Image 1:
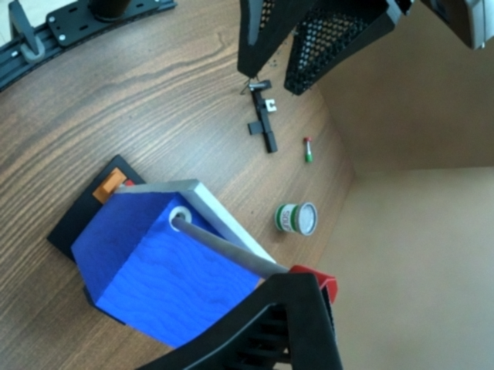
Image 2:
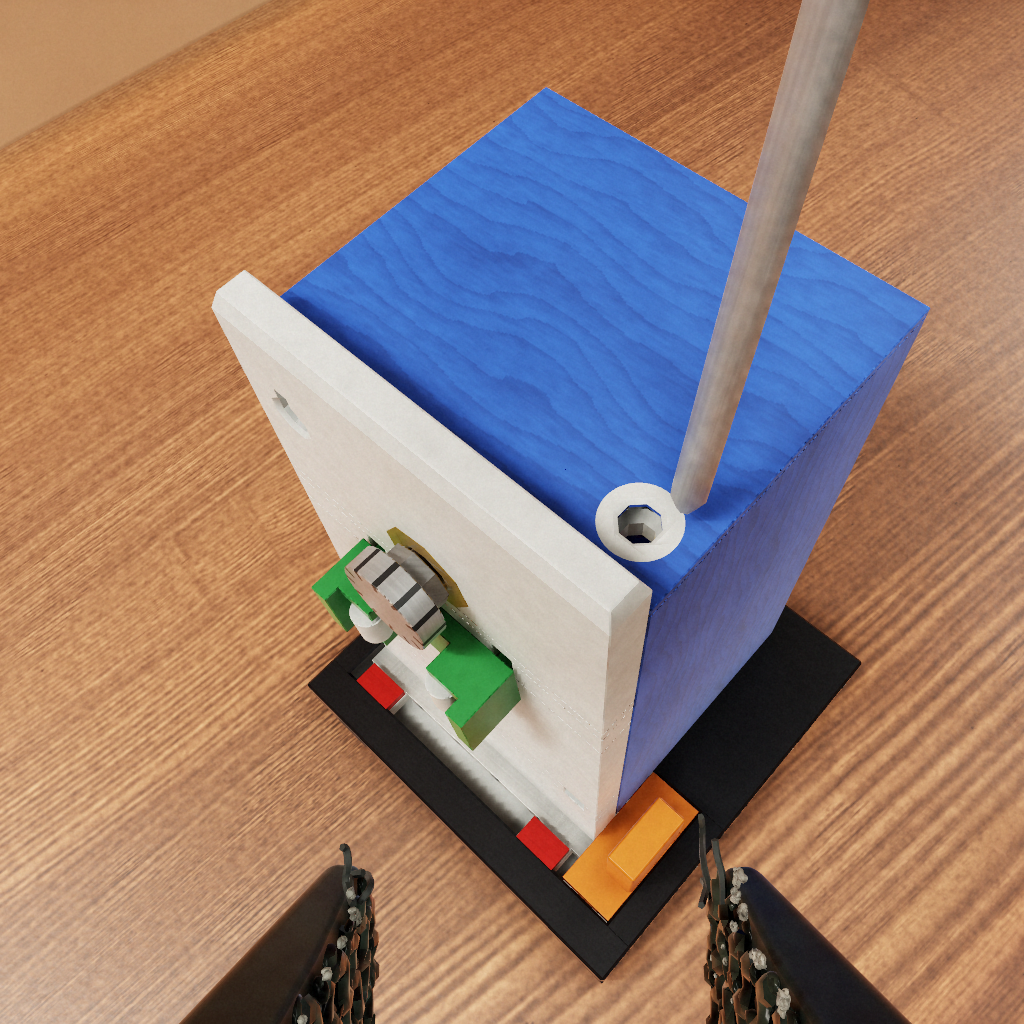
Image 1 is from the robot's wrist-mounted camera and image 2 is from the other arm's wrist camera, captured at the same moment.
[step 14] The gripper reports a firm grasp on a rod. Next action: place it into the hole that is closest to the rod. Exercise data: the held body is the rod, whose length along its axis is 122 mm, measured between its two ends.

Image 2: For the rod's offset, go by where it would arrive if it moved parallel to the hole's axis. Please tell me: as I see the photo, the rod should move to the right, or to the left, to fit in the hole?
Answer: To the left
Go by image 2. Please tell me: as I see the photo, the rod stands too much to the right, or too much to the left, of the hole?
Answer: Too much to the right
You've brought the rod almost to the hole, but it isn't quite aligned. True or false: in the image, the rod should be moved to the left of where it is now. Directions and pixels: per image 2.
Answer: True
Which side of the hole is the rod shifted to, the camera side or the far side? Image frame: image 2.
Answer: The far side, 2 mm.
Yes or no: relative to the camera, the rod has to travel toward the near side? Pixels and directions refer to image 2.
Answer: Yes
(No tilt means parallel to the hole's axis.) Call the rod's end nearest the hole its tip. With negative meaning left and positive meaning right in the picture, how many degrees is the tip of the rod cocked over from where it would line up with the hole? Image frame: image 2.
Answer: -3°
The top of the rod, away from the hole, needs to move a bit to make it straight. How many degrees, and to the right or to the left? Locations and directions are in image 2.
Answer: 3° to the left
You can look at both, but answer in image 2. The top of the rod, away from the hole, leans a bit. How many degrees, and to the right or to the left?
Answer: 3° to the right
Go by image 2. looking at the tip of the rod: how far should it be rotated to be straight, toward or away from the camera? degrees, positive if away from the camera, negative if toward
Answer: +8°
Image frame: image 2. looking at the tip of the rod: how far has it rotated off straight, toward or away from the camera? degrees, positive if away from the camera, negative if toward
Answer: -8°
